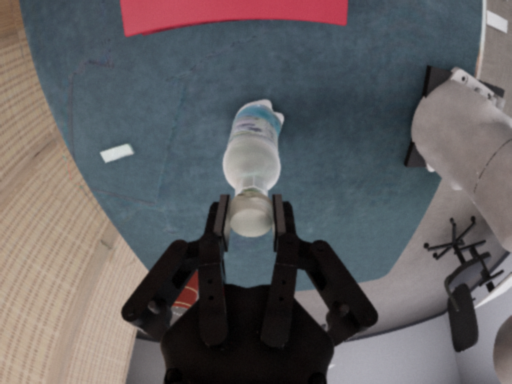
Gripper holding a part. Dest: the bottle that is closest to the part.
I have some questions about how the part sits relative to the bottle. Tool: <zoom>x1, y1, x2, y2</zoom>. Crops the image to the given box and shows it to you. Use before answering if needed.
<zoom>200, 130, 300, 230</zoom>
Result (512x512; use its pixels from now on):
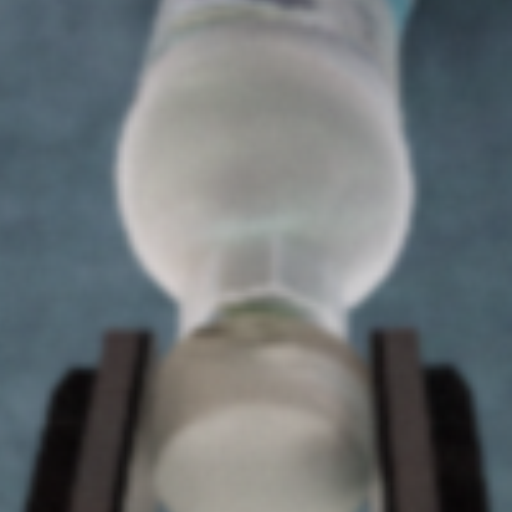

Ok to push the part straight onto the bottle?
No. Shift the part 1.9 mm away from the camera. Then slide it straight on.

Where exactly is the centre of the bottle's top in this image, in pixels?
(265, 349)

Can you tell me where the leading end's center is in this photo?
(264, 395)

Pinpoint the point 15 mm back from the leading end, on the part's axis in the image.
(260, 473)

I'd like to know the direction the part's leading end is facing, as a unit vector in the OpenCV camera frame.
[0.02, -0.66, 0.75]

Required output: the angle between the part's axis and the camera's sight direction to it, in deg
45.5 deg

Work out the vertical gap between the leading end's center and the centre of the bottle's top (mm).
11.8 mm

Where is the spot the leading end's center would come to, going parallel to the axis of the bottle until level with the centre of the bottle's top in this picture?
(266, 340)

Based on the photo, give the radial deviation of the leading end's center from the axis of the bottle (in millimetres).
1.9 mm
